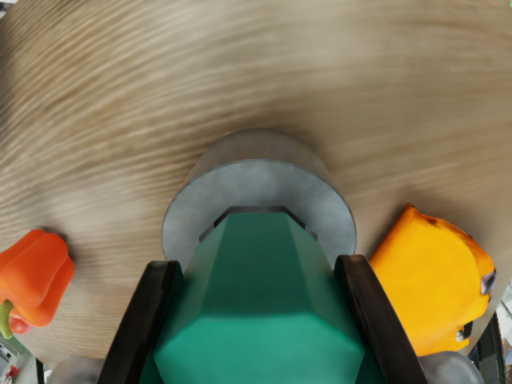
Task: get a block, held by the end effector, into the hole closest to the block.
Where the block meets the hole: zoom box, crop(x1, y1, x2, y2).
crop(110, 94, 400, 384)
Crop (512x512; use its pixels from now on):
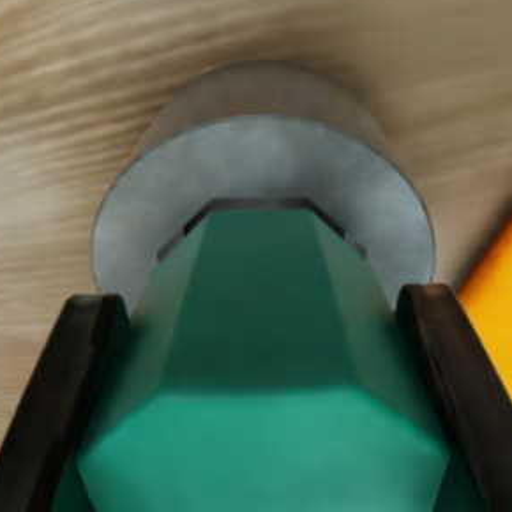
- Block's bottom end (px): [262, 310]
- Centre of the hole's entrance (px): [262, 286]
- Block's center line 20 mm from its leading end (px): [263, 390]
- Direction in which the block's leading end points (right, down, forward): [0.01, -0.27, 0.96]
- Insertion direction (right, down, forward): [0.02, -0.43, 0.90]
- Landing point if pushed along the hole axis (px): [263, 279]
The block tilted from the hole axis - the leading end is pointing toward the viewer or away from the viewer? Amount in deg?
10° away
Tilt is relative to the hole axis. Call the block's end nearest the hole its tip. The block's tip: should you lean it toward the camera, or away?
toward
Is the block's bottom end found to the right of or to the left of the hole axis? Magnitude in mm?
0 mm
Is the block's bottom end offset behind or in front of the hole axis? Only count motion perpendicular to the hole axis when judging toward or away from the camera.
In front
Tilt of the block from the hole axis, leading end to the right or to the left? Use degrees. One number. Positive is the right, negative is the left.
-1
